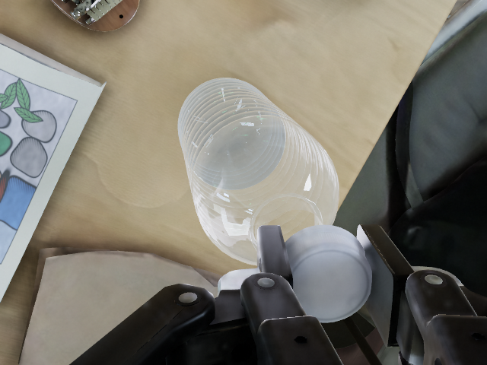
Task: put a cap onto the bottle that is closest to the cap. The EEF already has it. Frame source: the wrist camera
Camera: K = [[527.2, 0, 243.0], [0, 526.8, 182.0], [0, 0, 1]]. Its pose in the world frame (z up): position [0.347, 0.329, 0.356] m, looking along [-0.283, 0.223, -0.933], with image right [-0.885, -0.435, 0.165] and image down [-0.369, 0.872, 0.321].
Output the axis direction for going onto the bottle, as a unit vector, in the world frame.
[0.00, 0.00, -1.00]
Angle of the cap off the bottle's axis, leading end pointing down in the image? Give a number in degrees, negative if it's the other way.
-1.9
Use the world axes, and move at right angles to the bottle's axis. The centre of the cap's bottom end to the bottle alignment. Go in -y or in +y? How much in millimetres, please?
+y, 2 mm
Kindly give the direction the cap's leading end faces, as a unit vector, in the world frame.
[-0.10, -0.09, -0.99]
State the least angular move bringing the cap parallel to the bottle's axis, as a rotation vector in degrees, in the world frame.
[5, -6, 0]
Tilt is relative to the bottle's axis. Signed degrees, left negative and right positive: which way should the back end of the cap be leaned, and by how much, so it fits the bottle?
+7.6°
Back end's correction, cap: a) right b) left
a
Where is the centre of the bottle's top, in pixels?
(287,229)
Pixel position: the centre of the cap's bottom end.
(320,265)
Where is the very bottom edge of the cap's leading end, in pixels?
(318,304)
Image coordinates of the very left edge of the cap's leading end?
(275,266)
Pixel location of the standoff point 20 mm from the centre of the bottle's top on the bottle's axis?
(302,254)
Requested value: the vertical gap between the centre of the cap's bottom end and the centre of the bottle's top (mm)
29 mm
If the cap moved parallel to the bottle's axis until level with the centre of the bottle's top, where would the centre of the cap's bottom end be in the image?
(296,227)
